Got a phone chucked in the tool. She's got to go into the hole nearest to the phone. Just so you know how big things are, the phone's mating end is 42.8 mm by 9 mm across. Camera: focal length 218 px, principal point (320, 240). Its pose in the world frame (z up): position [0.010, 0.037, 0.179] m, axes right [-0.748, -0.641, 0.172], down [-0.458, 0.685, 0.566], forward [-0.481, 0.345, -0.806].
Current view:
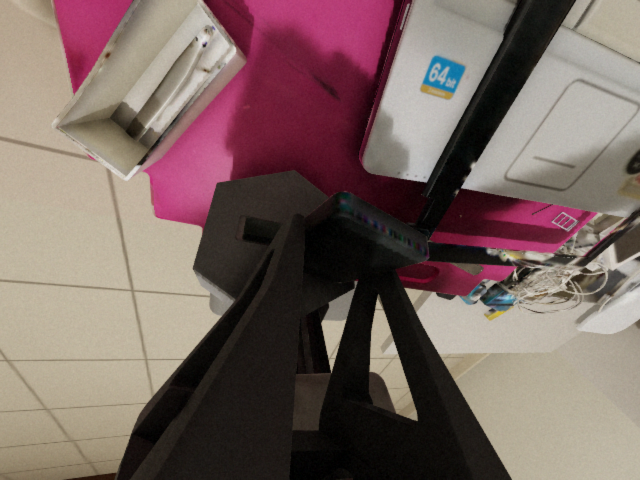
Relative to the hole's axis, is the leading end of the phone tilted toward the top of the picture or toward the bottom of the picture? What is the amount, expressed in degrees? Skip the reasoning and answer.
up, 1°

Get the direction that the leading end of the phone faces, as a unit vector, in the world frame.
[-0.12, 0.84, -0.54]

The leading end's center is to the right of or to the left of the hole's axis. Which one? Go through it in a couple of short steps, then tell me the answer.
Leading end at (308, 265), hole at (288, 236)
Gap along the axis ≈ 5.2 mm
Pushed straight in, it lands at (305, 268)
Its miss has a component of 18.6 px to the right
Scale that way ≈ 1.79 px/mm
Offset = 18.6 / 1.79 = 10.4 mm
So: right

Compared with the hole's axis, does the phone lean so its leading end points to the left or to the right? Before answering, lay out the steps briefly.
Leading end at (308, 265)
50 mm back along its center line: (382, 231)
If it were straight, that would be at (359, 223)
The difference has a component of 24.9 px to the right
At about 2.63 px/mm, that's 24.9 / 2.63 = 9.5 mm
Its back end leans asin(9.5 / 50) = 11° that way, so its leading end points to the left
So: left

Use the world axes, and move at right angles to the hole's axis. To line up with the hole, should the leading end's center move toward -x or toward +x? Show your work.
Move to the right ≈ -10.4 mm, along [-0.93, -0.38, -0.03]
Move toward the bottom of the picture ≈ -17.1 mm, along [-0.22, 0.49, 0.84]
x: -10.4 × -0.93 + -17.1 × -0.22 = 13.4 mm
So: +x

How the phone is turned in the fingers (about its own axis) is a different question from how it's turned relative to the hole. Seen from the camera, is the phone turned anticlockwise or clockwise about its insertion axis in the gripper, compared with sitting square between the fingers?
Anticlockwise

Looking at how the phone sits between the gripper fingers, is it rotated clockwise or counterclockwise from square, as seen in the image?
Counterclockwise

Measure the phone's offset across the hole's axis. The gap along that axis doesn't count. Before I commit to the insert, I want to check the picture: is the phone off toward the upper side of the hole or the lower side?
It's off toward the lower side in the picture.

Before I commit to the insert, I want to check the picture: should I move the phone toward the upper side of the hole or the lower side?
Move it toward the upper side in the picture.

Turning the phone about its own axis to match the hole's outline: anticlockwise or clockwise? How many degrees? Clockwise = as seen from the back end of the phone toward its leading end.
anticlockwise, 6°

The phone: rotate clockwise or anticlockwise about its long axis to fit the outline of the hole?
anticlockwise

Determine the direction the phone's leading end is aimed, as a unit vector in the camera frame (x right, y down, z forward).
[-0.54, 0.32, 0.78]

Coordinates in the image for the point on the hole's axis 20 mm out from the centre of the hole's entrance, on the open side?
(298, 220)

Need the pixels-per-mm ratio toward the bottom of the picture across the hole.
1.6

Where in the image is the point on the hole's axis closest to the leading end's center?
(290, 232)
